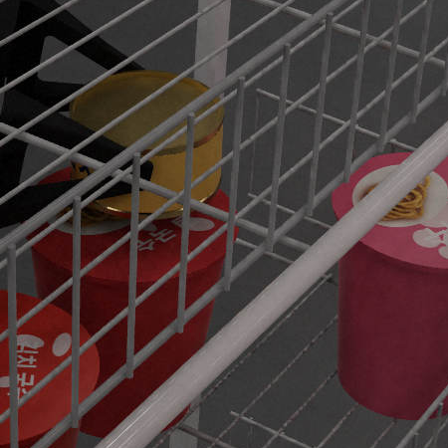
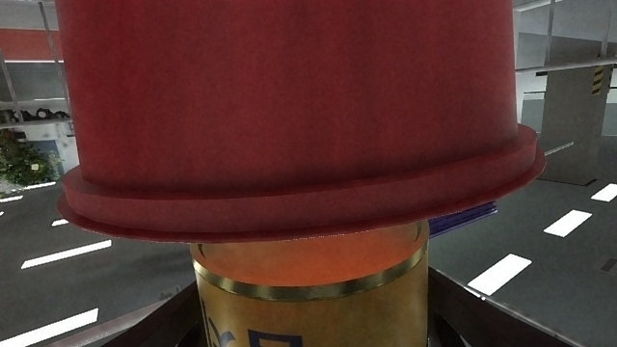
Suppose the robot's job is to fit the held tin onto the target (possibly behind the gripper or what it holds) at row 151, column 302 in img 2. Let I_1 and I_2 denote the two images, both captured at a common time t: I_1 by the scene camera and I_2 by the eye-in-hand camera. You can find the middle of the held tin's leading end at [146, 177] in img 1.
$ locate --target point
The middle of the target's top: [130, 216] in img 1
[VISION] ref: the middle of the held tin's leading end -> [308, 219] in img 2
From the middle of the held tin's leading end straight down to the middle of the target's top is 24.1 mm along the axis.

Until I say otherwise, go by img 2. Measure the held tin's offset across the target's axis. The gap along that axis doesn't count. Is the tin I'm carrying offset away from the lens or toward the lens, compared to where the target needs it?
It's offset away from the lens.
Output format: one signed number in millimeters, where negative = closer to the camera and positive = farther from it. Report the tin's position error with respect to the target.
6.9
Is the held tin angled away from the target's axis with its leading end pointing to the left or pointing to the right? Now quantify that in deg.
1° right
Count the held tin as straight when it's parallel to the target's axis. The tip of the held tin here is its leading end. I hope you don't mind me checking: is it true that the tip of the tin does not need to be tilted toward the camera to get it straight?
No
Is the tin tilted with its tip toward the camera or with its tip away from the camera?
It's tilted 2° with its tip away from the camera.
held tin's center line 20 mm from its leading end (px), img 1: [146, 143]
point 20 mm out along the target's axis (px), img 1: [132, 183]
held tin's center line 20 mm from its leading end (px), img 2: [313, 273]
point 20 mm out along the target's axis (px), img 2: [307, 216]
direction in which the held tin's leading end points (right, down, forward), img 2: [-0.08, -0.97, -0.21]
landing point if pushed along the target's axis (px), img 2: [302, 148]
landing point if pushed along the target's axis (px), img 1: [144, 216]
